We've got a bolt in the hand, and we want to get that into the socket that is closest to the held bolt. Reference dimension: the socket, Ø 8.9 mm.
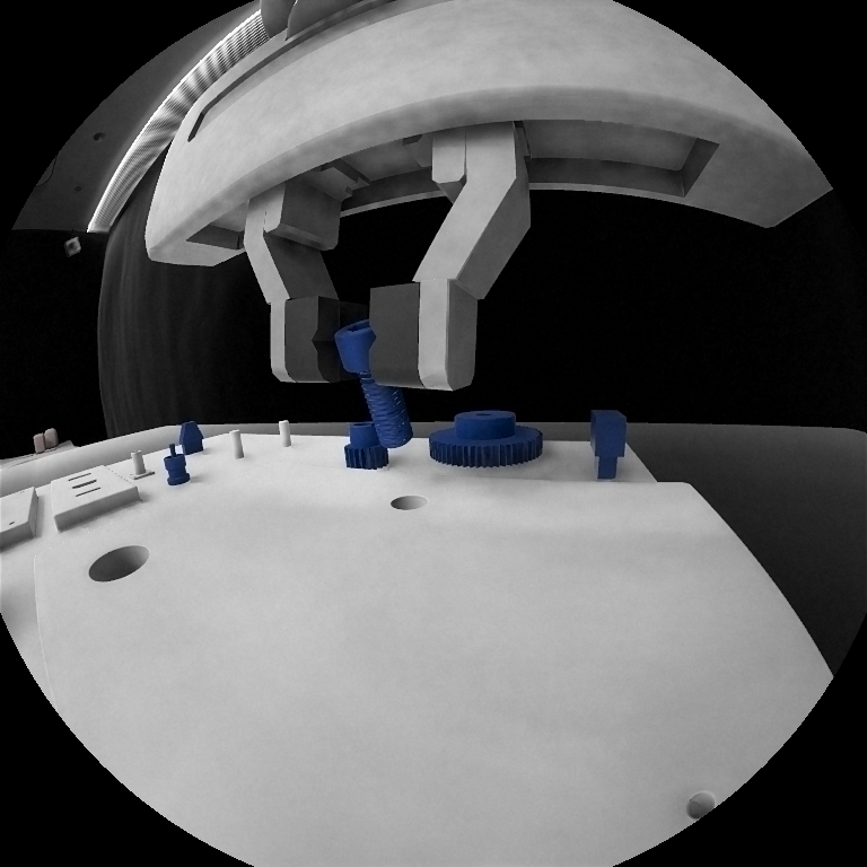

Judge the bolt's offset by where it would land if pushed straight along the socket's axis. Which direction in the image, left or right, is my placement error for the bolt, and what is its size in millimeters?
Left, 2 mm
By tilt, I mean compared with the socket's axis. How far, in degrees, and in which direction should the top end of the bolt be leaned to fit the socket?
10° to the right
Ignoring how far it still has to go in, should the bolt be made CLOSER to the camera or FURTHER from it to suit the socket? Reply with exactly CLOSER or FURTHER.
CLOSER
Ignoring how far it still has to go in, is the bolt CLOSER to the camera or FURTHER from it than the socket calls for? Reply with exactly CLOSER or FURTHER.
FURTHER
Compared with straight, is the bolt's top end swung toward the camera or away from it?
The top end is swung toward the camera.
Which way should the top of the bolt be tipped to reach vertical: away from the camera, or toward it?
away
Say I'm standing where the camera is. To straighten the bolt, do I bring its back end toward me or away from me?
Away
